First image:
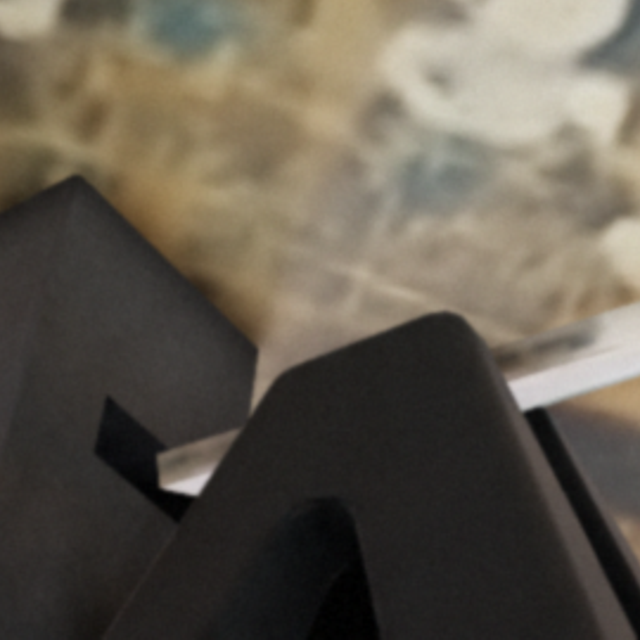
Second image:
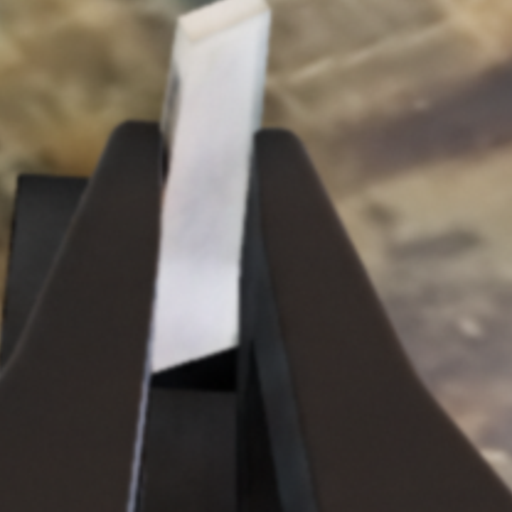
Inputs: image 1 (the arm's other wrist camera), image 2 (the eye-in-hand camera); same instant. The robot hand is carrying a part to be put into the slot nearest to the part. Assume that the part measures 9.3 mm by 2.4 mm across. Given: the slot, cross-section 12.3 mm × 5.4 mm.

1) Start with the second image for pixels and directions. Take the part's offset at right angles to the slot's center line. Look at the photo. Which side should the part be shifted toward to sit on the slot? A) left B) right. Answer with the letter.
A

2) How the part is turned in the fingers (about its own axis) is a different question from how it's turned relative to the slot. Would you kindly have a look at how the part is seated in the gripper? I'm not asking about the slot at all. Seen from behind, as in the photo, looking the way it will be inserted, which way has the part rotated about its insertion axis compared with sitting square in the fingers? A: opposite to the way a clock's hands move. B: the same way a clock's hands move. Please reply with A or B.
A

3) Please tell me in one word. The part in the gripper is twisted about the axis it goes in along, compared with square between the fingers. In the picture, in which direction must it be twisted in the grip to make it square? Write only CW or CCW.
CW

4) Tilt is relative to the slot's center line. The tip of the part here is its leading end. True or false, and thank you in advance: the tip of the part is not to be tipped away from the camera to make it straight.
True

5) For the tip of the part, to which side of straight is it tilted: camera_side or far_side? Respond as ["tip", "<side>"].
["tip", "far_side"]

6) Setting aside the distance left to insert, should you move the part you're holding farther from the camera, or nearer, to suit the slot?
Farther

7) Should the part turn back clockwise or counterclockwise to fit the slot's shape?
clockwise
